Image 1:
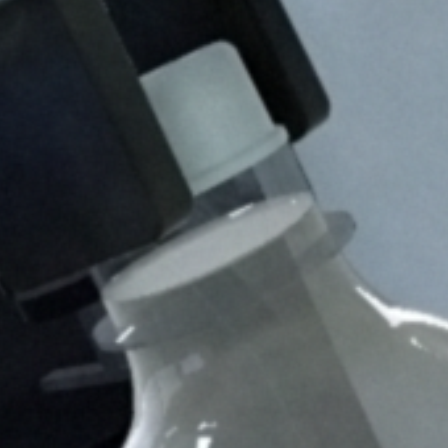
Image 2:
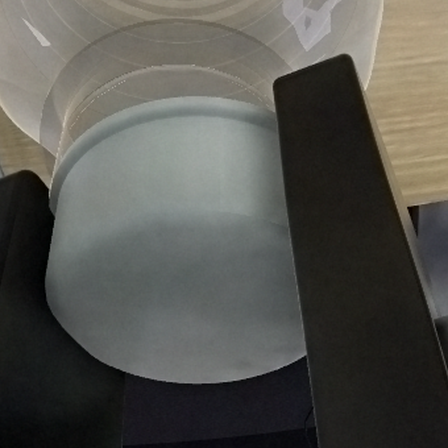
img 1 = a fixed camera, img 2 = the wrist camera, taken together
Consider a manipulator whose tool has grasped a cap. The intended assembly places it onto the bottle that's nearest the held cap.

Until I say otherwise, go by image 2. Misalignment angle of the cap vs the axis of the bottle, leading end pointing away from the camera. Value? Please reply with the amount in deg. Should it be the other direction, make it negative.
-3
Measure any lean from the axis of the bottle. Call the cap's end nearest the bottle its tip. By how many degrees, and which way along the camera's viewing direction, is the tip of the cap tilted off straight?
3° toward the camera
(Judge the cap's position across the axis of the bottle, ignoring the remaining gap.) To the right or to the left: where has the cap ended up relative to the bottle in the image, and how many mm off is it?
To the right, 1.9 mm
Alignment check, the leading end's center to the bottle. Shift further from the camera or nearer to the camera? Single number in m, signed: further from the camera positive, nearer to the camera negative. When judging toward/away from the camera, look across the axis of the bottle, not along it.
-0.0001
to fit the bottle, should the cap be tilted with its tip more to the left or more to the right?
left
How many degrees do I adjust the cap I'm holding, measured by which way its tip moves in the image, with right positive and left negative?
-2°
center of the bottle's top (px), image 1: (207, 245)
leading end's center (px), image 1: (166, 196)
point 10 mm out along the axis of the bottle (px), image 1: (167, 162)
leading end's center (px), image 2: (197, 212)
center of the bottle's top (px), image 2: (177, 167)
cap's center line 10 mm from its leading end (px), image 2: (197, 294)
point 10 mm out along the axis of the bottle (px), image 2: (178, 234)
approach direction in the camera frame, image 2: [-0.06, -0.53, 0.84]
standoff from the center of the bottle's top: 0.0069 m
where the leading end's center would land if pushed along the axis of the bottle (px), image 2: (195, 168)
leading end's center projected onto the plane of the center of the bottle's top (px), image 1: (193, 253)
